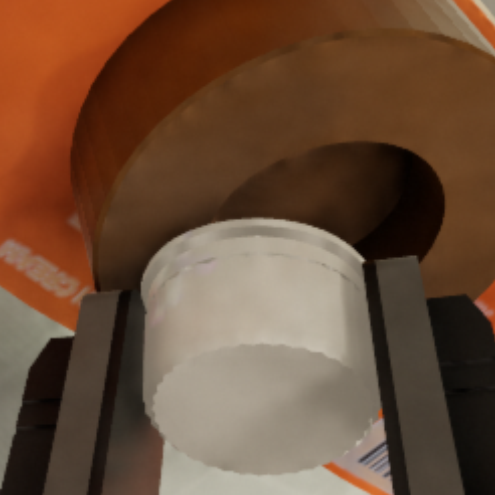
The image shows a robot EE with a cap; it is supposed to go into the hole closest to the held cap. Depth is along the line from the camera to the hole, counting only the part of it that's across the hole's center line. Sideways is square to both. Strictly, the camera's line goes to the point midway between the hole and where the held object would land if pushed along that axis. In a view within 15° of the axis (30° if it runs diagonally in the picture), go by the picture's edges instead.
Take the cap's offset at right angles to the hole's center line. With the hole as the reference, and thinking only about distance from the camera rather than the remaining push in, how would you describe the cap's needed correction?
Closer to the camera
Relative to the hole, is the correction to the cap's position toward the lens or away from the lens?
Toward the lens
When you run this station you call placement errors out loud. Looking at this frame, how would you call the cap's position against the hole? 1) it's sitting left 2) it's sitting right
1
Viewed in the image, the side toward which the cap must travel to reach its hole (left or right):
Right
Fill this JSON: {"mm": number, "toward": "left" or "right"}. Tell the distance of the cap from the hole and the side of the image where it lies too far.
{"mm": 12, "toward": "left"}
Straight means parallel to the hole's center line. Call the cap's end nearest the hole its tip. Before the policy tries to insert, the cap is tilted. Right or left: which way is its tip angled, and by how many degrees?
Right, 15 degrees
